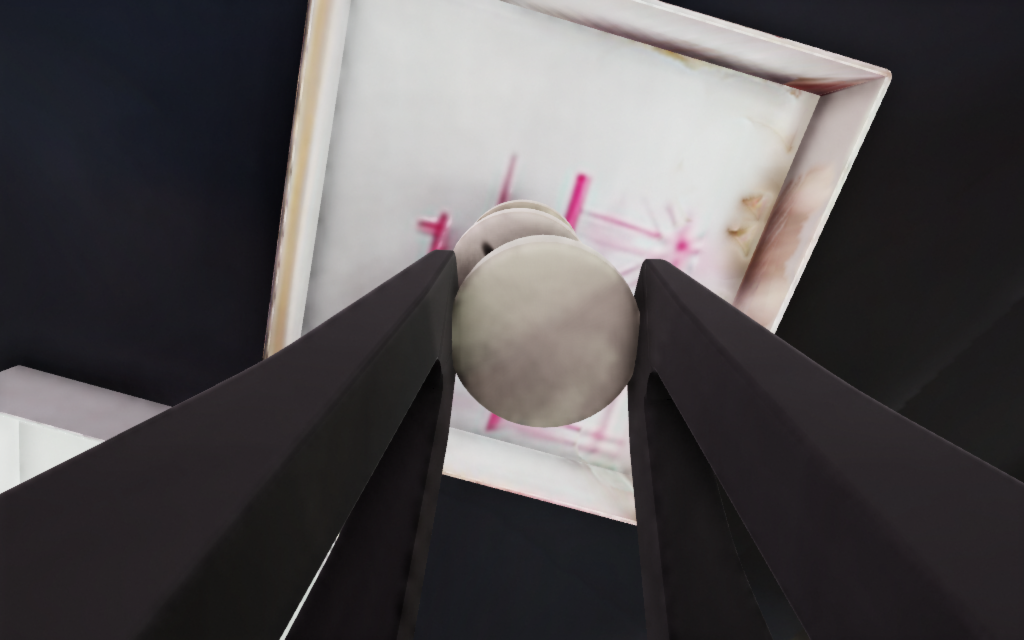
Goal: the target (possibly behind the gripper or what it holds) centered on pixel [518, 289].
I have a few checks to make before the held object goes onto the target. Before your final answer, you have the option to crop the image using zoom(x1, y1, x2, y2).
zoom(310, 110, 700, 500)
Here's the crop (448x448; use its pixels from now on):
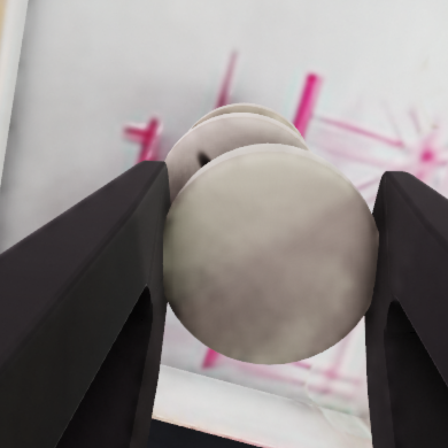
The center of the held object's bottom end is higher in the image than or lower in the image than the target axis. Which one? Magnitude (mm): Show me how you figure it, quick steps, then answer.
Leading end at (267, 241), target at (239, 206)
Gap along the axis ≈ 10.2 mm
Pushed straight on, it lands at (266, 222)
Its miss has a component of 16.1 px down in the image
Scale that way ≈ 6.42 px/mm
Offset = 16.1 / 6.42 = 2.5 mm
=> 2.5 mm lower
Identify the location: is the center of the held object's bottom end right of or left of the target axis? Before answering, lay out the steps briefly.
Leading end at (267, 241), target at (239, 206)
Gap along the axis ≈ 10.2 mm
Pushed straight on, it lands at (266, 222)
Its miss has a component of 27.2 px right
Scale that way ≈ 6.6 px/mm
Offset = 27.2 / 6.6 = 4.1 mm
=> right
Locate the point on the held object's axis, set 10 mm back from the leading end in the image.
(268, 264)
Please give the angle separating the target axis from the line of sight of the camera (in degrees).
13
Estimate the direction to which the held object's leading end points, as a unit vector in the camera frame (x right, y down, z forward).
[0.06, -0.27, 0.96]
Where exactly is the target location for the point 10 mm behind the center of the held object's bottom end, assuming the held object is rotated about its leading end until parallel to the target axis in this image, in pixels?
(269, 265)
